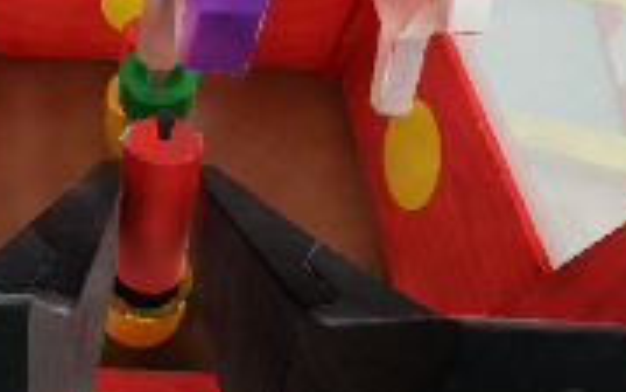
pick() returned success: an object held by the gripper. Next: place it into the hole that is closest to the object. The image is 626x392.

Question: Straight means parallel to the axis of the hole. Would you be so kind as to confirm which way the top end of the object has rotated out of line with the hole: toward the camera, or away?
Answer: Away
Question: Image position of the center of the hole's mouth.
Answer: (144, 271)
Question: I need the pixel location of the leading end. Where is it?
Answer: (148, 267)
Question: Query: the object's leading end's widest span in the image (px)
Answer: 70
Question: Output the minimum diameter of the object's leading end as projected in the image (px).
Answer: 52
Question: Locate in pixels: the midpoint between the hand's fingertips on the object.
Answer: (154, 190)
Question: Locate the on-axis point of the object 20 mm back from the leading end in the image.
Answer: (157, 190)
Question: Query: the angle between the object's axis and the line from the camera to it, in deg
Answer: 43
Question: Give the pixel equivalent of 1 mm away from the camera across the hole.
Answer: 4.6
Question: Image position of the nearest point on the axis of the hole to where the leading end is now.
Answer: (146, 263)
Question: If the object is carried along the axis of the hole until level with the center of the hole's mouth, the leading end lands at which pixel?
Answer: (146, 275)
